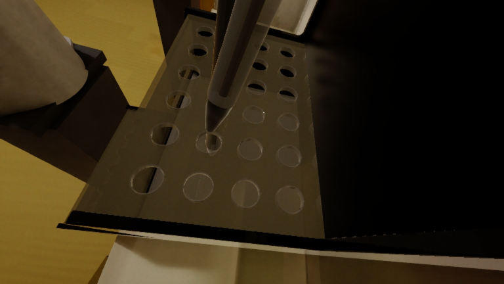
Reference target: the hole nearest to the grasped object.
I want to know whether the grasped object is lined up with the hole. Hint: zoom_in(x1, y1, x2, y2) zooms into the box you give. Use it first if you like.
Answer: zoom_in(140, 50, 280, 190)
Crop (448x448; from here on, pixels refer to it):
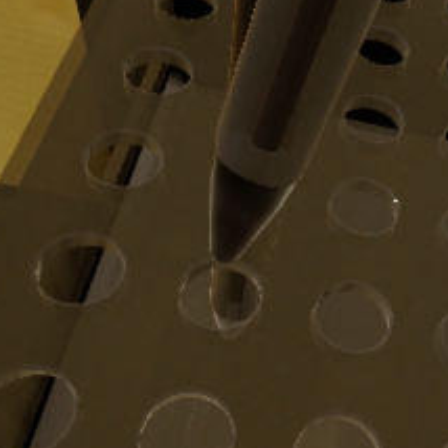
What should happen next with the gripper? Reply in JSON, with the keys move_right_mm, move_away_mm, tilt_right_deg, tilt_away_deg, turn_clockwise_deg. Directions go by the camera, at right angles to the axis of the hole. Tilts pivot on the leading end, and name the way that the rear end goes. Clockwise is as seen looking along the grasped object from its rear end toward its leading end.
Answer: {"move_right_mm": 0.0, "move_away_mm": 0.4, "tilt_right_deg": -14, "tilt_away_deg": -17, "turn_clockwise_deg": 0}
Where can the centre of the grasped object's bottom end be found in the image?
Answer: [222, 257]
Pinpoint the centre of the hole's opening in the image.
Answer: [220, 292]
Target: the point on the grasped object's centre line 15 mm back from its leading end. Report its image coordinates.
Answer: [258, 159]
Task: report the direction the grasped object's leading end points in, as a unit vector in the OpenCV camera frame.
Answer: [-0.41, 0.68, 0.60]
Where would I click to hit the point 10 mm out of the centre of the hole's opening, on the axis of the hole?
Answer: [222, 254]
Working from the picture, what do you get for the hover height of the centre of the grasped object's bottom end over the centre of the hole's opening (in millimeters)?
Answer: 10
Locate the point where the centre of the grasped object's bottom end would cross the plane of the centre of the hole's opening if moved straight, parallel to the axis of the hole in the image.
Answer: [221, 295]
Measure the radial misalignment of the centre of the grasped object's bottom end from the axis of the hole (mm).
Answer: 0
